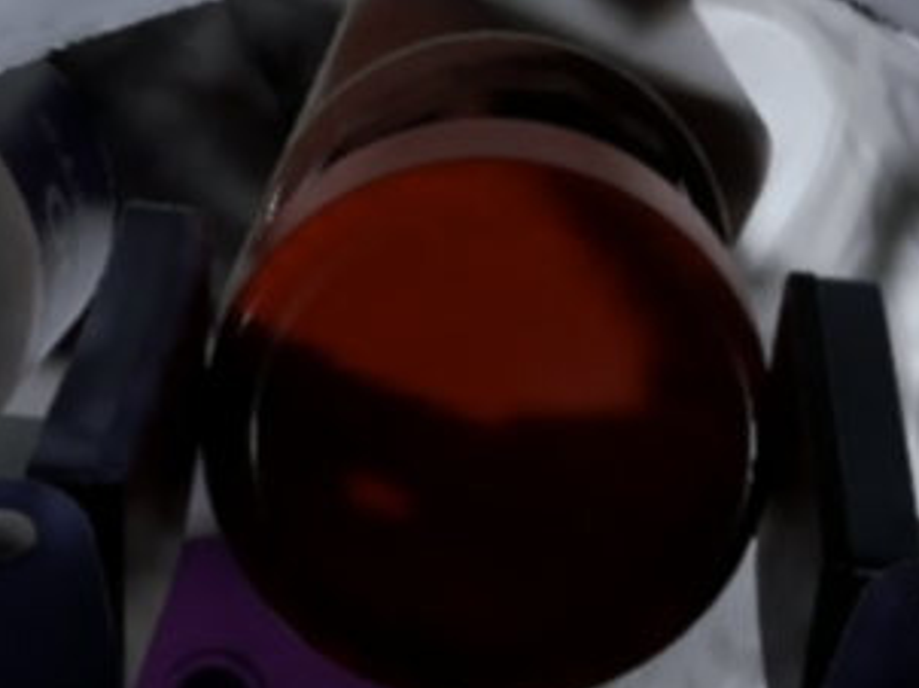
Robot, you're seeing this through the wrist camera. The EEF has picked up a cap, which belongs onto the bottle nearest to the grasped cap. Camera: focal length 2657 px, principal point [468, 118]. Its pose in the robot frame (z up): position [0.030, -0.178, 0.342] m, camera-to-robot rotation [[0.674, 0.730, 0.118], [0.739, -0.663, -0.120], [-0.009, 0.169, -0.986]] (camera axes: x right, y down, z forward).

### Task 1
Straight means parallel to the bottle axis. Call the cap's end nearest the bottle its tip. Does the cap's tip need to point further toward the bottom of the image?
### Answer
Yes

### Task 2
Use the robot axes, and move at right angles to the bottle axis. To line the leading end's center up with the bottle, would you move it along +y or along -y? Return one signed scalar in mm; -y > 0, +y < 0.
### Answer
-2.8

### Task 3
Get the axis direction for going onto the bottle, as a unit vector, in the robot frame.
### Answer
[0.00, 0.00, -1.00]

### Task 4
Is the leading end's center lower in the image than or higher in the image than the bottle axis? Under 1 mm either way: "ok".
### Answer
lower

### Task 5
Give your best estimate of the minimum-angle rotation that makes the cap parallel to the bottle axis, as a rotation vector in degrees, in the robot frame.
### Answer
[-2, -2, 0]
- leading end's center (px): [488, 386]
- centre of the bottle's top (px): [493, 302]
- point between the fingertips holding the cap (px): [494, 316]
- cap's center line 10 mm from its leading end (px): [488, 426]
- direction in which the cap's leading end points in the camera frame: [0.01, -0.21, 0.98]
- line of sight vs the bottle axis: 14°

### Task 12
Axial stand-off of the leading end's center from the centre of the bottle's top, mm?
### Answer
Can't tell exactly when looking along the axis: about 4 to 28 mm. A look from the side would settle it.
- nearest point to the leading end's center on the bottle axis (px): [493, 341]
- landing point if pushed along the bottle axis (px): [488, 345]
